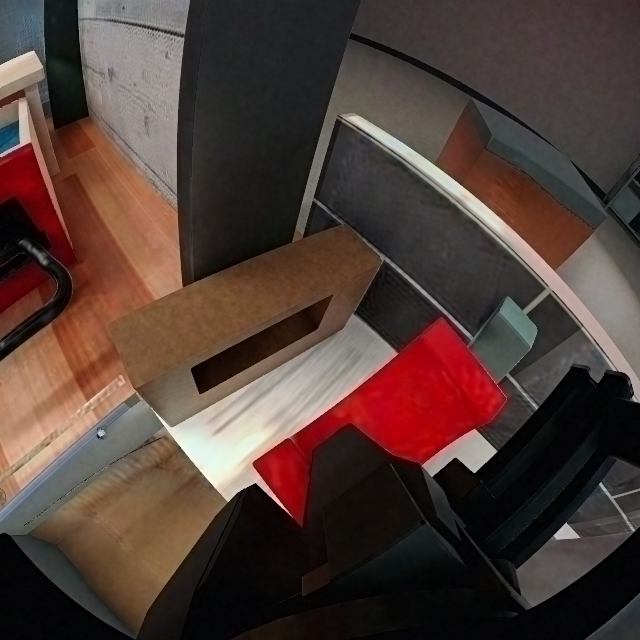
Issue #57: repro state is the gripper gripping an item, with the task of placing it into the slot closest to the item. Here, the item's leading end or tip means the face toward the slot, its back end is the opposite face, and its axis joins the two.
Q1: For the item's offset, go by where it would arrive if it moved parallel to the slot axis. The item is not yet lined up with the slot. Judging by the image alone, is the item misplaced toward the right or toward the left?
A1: Toward the right
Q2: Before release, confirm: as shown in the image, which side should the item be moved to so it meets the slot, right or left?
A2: Left
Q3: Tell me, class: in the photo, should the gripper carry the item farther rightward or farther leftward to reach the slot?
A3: It should carry it farther leftward.
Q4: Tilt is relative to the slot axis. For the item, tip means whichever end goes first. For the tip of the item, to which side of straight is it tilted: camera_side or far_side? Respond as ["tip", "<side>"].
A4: ["tip", "camera_side"]
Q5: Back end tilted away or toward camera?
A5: away
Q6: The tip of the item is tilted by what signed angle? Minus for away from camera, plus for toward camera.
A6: +2°
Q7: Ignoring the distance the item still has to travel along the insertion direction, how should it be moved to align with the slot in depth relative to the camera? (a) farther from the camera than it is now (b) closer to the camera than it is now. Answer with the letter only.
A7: a
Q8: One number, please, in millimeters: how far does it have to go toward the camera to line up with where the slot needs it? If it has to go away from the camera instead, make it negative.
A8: -33 mm
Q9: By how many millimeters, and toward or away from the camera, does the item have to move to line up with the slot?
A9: 33 mm away from the camera.
